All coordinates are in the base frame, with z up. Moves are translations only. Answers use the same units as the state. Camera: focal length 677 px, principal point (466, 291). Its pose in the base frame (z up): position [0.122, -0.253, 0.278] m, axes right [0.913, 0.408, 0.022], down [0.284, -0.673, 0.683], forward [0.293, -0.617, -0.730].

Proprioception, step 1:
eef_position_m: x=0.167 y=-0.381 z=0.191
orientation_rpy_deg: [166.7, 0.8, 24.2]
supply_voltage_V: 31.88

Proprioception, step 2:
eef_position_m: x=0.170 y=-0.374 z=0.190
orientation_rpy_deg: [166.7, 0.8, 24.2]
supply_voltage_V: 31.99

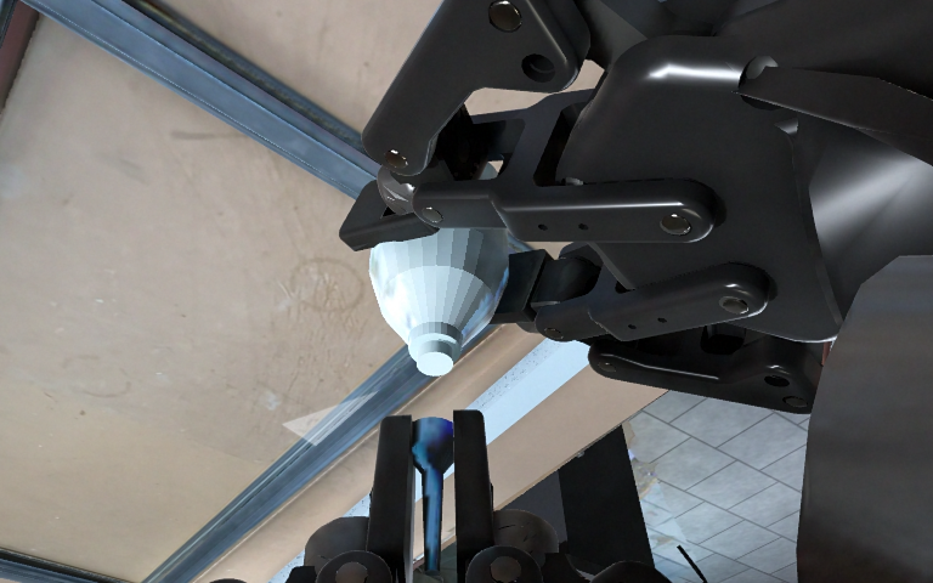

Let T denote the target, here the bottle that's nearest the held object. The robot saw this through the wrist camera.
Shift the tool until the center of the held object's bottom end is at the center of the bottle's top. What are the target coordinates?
x=0.170 y=-0.372 z=0.171
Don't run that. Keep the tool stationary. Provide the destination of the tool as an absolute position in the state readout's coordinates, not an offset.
x=0.170 y=-0.374 z=0.190
